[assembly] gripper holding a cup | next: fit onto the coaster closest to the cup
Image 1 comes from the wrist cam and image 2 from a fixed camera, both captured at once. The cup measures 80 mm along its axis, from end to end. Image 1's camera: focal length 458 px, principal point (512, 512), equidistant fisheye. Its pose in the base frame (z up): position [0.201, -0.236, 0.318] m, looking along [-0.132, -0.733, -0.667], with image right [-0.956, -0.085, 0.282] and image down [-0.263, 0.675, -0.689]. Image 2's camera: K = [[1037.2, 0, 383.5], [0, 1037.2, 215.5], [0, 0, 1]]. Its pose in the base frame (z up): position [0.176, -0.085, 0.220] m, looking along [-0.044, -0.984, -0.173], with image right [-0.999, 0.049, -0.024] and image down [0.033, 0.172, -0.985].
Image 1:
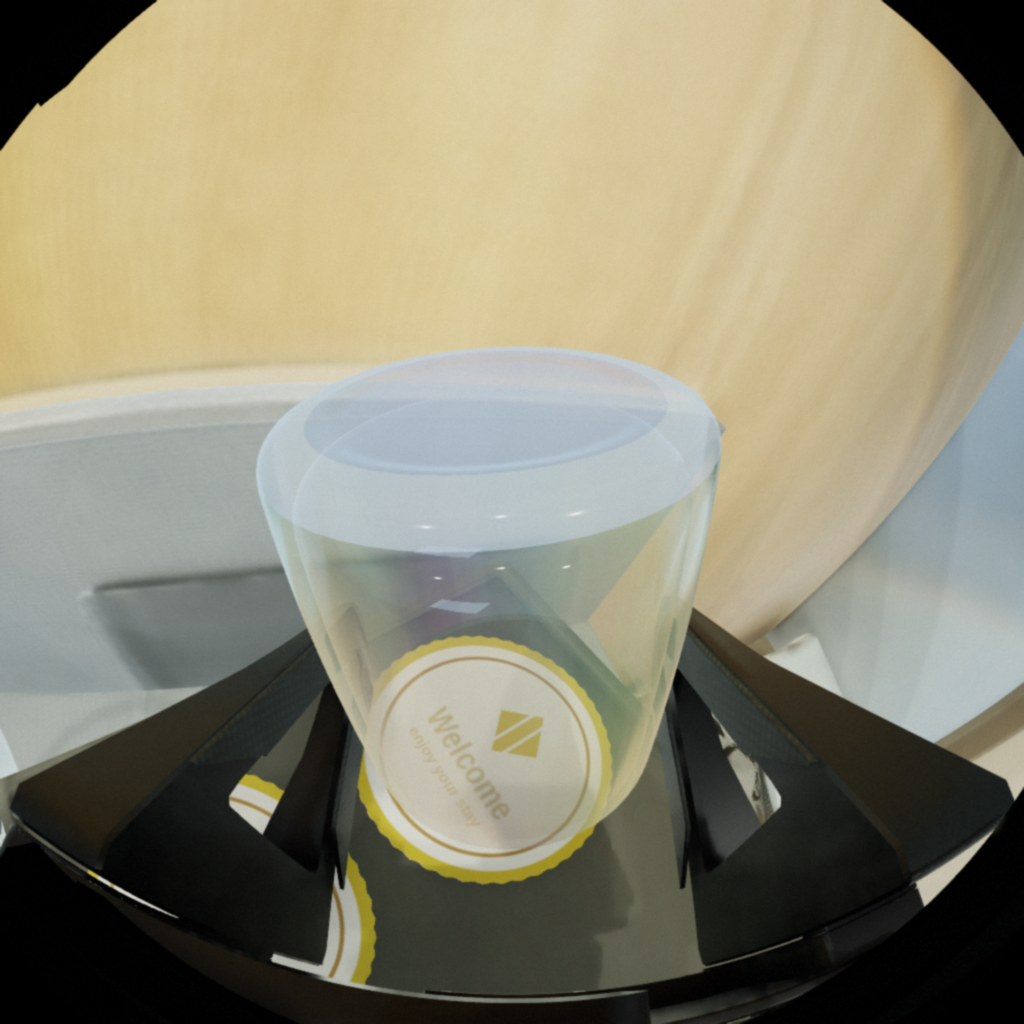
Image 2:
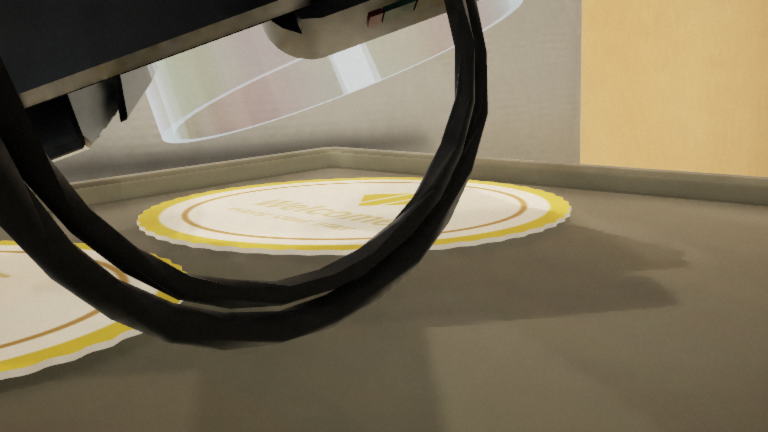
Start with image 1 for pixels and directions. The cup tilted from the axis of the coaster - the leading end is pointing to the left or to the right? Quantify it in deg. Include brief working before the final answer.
Leading end at (510, 713)
50 mm back along its center line: (496, 558)
If it were straight, that would be at (595, 607)
The difference has a component of 90.7 px to the left
At about 5.68 px/mm, that's 90.7 / 5.68 = 16.0 mm
Its rear end leans asin(16.0 / 50) = 19° that way, so its leading end points to the right
So: 19° right

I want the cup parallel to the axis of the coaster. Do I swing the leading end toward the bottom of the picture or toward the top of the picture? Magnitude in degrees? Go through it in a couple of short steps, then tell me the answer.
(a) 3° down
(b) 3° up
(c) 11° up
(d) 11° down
Leading end at (510, 713)
50 mm back along its center line: (496, 558)
If it were straight, that would be at (595, 607)
The difference has a component of 46.5 px toward the top of the picture
At about 4.74 px/mm, that's 46.5 / 4.74 = 9.8 mm
Its rear end leans asin(9.8 / 50) = 11° that way, so its leading end points toward the bottom of the picture
So: c

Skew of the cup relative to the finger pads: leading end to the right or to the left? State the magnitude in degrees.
1° right

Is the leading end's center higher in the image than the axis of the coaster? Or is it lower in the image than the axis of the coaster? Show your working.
Leading end at (510, 713), coaster at (489, 751)
Gap along the axis ≈ 24.7 mm
Pushed straight on, it lands at (486, 740)
Its miss has a component of 9.8 px toward the top of the picture
Scale that way ≈ 3.14 px/mm
Offset = 9.8 / 3.14 = 3.1 mm
So: higher

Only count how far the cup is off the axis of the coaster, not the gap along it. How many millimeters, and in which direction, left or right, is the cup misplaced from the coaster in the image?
0.9 mm, left
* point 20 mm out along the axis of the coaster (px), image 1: (508, 731)
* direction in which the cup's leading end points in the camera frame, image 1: [0.04, 0.84, 0.54]
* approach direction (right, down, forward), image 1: [-0.28, 0.69, 0.67]
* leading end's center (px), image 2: (344, 72)
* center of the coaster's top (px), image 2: (355, 206)
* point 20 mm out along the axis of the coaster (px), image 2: (352, 99)
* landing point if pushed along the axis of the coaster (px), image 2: (348, 203)

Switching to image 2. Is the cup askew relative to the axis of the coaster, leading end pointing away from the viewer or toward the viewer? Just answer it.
toward

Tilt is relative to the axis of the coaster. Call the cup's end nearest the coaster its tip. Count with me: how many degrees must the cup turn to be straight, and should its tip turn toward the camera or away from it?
10 degrees, away from the camera.

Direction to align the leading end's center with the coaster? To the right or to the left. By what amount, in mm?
1.3 mm right

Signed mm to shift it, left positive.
-1.3 mm
